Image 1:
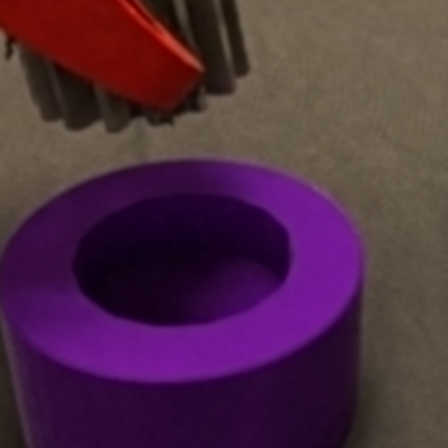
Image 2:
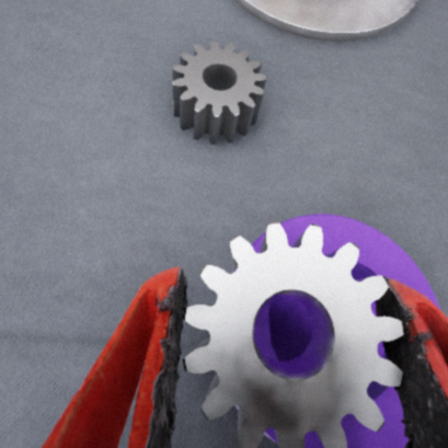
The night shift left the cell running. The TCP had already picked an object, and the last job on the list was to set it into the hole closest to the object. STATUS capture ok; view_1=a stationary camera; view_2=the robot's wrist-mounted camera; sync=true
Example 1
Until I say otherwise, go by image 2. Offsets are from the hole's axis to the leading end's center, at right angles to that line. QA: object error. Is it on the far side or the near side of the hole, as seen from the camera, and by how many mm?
Near side, 22.9 mm
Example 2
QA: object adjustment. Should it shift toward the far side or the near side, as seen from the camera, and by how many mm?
Far side, 22.9 mm
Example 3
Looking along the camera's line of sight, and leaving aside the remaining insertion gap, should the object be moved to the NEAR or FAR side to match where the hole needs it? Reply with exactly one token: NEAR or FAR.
FAR
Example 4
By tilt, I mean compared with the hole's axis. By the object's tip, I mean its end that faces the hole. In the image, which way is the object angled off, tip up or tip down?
Tip up
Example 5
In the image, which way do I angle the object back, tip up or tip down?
Tip down
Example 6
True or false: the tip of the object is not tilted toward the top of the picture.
False
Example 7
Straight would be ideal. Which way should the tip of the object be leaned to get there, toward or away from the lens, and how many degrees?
Toward the lens, 9°
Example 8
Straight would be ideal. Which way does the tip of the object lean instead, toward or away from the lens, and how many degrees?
Away from the lens, 9°
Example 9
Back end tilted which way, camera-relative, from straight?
Toward the camera.
